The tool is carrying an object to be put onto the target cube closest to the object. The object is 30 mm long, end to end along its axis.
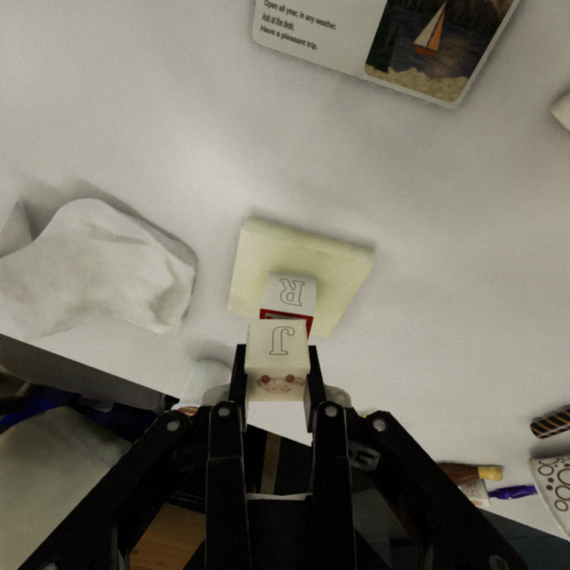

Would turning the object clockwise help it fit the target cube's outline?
Yes.
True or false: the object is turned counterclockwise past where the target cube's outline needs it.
True
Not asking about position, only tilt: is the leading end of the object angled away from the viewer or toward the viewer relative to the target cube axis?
Away
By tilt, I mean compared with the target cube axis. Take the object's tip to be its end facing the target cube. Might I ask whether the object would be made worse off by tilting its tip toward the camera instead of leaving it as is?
No
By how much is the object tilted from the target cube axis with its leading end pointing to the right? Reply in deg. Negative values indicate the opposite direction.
-9
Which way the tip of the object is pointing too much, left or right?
It points too much to the left.
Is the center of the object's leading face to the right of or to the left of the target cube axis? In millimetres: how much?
Left, 3.7 mm
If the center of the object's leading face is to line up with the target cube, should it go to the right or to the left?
Right
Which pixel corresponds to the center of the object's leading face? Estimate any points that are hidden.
(276, 337)
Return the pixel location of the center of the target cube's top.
(284, 328)
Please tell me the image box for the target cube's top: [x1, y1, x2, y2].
[258, 307, 314, 347]
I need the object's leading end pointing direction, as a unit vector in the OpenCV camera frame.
[-0.03, -0.63, 0.78]
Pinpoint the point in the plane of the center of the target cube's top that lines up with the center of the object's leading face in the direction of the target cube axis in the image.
(277, 328)
